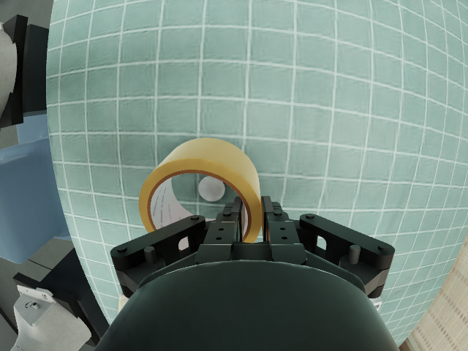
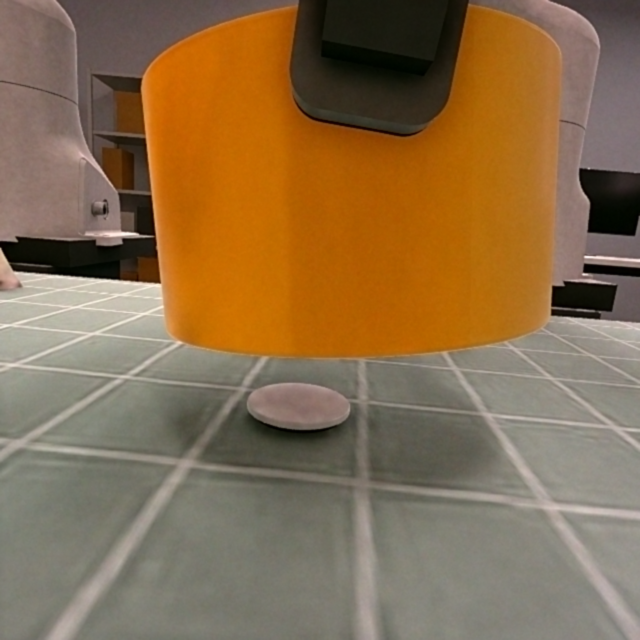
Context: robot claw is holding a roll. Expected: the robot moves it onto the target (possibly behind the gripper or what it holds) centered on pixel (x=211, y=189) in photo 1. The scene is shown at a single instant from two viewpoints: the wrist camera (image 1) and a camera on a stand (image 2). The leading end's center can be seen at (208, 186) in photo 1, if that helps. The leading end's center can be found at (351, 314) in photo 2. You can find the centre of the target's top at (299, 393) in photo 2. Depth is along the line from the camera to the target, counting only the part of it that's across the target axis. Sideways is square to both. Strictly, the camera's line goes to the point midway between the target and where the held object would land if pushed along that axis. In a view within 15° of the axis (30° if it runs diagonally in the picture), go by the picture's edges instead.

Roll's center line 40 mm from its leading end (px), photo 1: (200, 209)
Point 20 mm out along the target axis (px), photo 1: (208, 197)
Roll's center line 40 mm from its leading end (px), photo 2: (347, 158)
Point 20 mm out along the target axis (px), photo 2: (304, 324)
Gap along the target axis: 24.0 mm
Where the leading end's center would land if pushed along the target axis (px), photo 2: (344, 399)
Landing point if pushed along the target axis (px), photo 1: (211, 178)
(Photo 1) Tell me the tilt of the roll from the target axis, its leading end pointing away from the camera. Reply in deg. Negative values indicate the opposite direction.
-7
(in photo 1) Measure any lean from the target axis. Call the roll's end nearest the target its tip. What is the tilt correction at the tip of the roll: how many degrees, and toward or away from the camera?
7° away from the camera
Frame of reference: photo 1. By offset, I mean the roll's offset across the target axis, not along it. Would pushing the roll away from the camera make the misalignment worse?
No
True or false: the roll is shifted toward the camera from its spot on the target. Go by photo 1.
True
